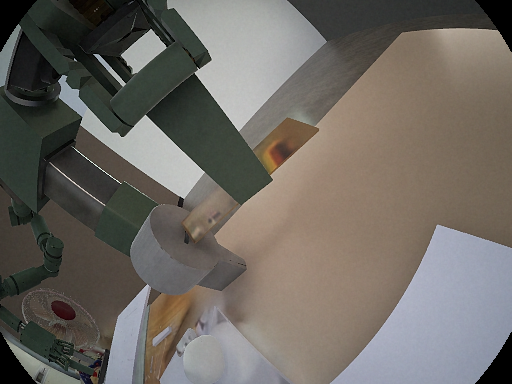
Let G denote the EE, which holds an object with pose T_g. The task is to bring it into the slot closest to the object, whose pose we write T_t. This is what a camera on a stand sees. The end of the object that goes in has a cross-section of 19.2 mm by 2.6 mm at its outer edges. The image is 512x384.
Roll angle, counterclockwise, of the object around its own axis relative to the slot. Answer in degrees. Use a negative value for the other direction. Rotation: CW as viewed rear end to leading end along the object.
41

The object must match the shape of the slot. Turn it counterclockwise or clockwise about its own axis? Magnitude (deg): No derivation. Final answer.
Clockwise, 41 degrees

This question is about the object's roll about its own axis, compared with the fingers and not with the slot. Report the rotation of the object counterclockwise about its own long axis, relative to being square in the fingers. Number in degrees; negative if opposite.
26
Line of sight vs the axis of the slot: 56 degrees
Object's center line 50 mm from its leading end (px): [237, 184]
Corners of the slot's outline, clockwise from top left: [186, 224], [190, 226], [188, 244], [184, 242]
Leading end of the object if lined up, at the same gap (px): [187, 233]
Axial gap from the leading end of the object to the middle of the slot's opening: 1 mm
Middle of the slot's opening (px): [187, 234]
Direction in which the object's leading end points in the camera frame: [-0.72, 0.68, 0.14]

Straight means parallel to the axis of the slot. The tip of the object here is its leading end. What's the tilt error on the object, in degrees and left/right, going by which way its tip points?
5° left

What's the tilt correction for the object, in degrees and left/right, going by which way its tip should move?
5° right
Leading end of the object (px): [187, 233]

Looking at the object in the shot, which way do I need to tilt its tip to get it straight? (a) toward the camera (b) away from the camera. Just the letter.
b

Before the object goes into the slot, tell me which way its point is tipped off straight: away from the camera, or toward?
Toward
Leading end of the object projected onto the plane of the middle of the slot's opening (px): [187, 233]
